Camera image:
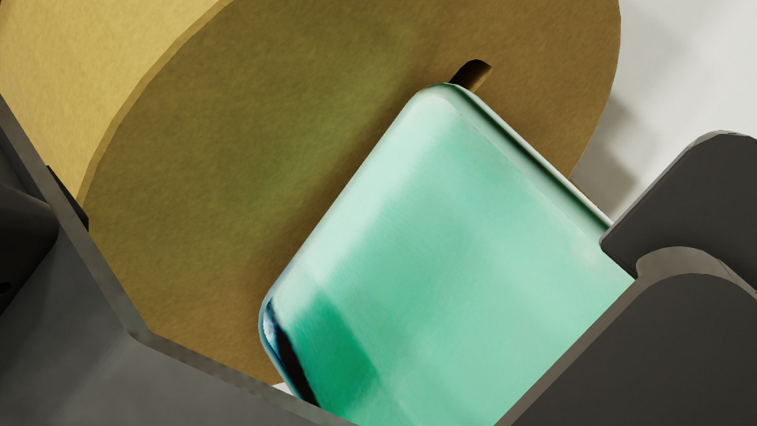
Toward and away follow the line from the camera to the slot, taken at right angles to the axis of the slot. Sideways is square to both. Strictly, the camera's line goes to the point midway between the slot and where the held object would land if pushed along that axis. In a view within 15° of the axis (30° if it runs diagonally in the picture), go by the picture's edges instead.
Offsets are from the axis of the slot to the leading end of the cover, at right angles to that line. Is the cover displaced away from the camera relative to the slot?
No

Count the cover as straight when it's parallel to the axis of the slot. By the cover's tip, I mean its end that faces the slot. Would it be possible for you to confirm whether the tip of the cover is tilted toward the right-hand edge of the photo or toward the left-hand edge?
It is tilted toward the left-hand edge.

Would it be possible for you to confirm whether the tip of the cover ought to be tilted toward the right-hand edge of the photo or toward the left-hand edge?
It ought to be tilted toward the right-hand edge.

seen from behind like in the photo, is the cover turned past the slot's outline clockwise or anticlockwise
anticlockwise

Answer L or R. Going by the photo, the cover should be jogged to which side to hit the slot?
R

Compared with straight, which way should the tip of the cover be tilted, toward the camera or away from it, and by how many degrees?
Toward the camera, 2.0°

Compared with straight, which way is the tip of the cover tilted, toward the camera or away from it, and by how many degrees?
Away from the camera, 2.0°
